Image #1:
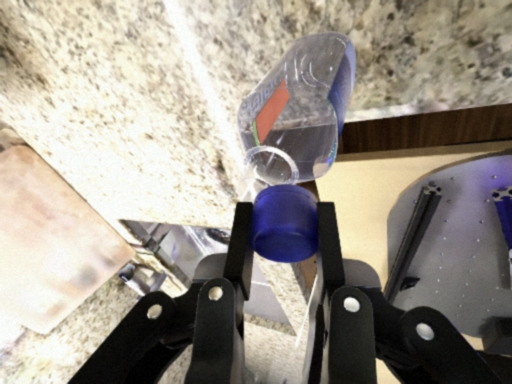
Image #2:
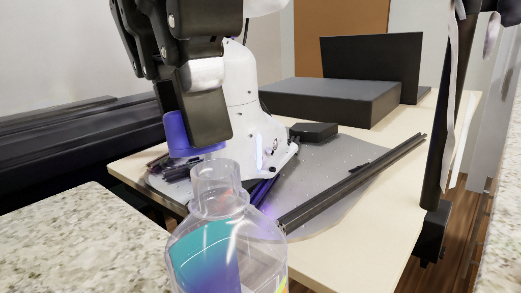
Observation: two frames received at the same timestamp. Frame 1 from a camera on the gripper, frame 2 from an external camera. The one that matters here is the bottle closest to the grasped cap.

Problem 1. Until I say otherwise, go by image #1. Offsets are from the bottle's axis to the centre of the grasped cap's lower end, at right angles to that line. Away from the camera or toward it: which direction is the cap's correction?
Away from the camera.
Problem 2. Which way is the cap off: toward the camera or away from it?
Toward the camera, 6.3 mm.
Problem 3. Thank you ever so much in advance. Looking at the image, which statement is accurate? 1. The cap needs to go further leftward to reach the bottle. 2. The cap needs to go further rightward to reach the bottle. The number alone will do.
1
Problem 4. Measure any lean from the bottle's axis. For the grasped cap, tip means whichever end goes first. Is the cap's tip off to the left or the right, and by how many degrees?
The left, 15.2°
